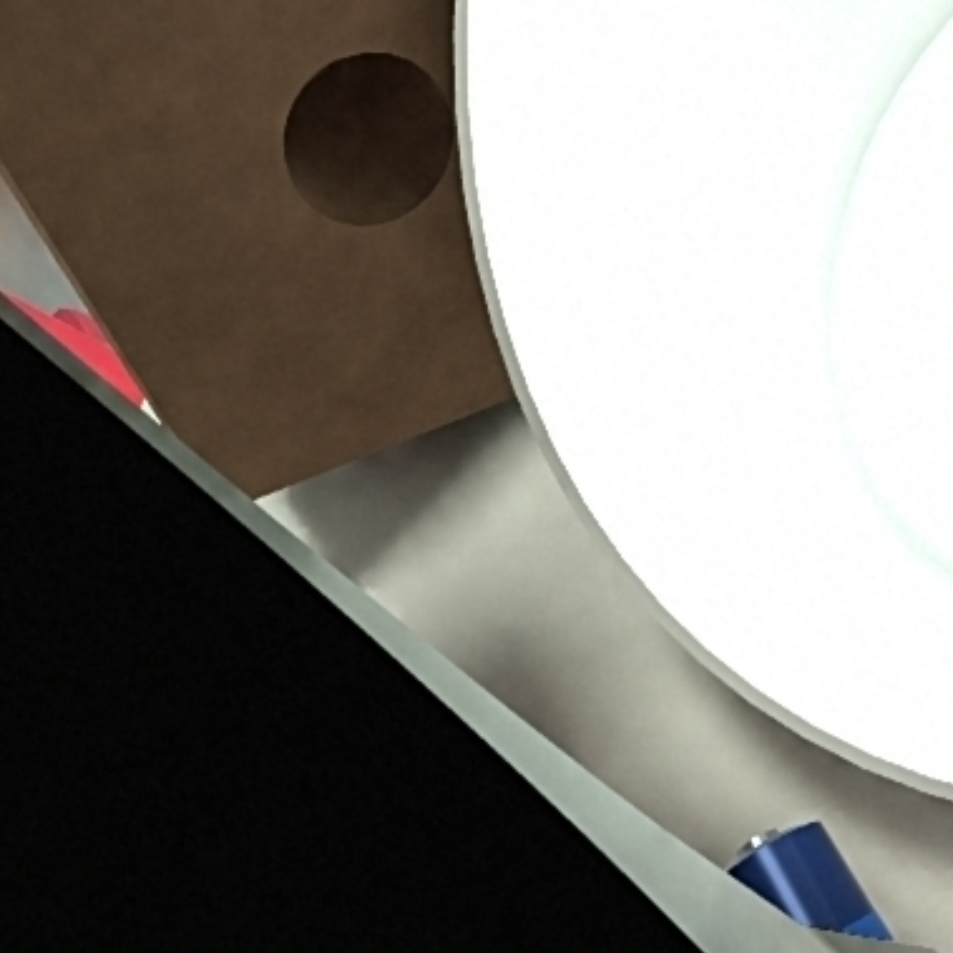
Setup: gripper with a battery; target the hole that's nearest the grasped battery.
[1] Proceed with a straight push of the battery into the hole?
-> No. Tilt the battery's rear end 5° away from the camera, pivoting on its leading end. Shift the battery 0.6 cm right and 0.6 cm toward the camera. Then slide it straight in.
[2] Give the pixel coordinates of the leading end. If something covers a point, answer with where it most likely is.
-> (756, 841)
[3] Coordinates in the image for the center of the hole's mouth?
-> (372, 145)
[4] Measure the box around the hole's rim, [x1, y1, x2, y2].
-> [283, 52, 453, 226]
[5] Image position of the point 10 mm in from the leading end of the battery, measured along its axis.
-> (804, 919)
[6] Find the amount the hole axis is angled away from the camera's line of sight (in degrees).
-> 46°
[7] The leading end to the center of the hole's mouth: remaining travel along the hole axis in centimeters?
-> 8.2 cm
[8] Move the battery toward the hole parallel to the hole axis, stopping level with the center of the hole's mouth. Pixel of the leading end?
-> (353, 221)
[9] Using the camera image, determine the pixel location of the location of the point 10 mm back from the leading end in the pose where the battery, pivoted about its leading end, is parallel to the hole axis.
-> (806, 918)
